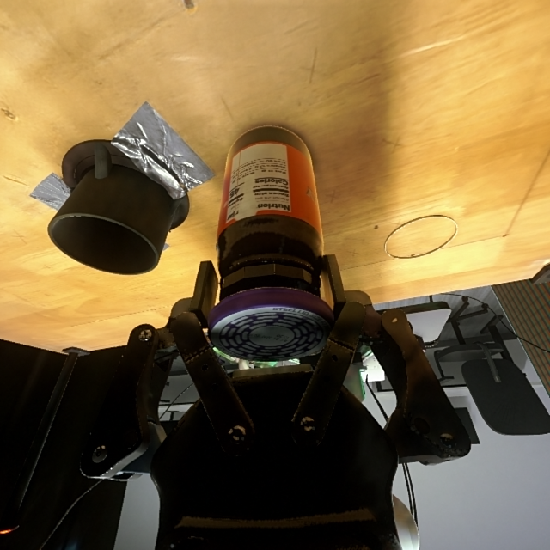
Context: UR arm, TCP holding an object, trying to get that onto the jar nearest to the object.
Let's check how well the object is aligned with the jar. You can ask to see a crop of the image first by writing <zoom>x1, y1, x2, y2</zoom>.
<zoom>180, 200, 360, 380</zoom>
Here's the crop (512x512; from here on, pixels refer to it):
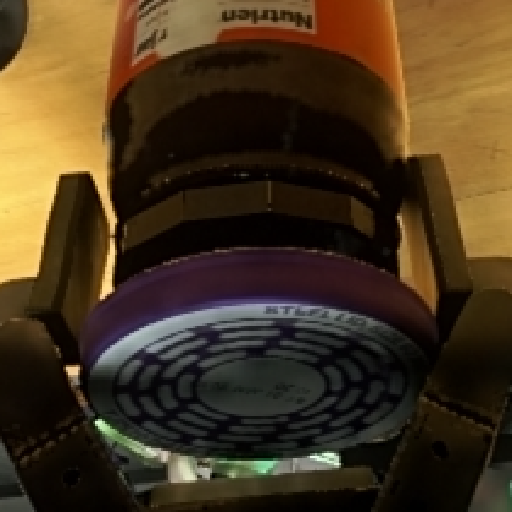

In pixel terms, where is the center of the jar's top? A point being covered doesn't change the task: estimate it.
(257, 289)

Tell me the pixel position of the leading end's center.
(259, 352)

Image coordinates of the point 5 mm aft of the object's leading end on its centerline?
(260, 376)

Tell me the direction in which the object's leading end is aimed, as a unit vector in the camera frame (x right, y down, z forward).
[-0.04, -0.77, 0.64]

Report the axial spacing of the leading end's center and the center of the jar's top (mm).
16 mm

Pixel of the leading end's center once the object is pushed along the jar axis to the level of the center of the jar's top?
(258, 276)

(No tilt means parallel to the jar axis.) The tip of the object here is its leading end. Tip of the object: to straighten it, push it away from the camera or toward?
Toward

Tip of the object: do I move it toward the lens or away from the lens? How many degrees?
Toward the lens, 8°

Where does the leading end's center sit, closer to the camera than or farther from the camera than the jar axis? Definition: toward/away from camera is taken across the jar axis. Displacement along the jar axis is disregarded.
closer

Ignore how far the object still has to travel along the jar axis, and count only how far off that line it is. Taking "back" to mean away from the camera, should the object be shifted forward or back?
back

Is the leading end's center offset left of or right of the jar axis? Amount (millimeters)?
0 mm
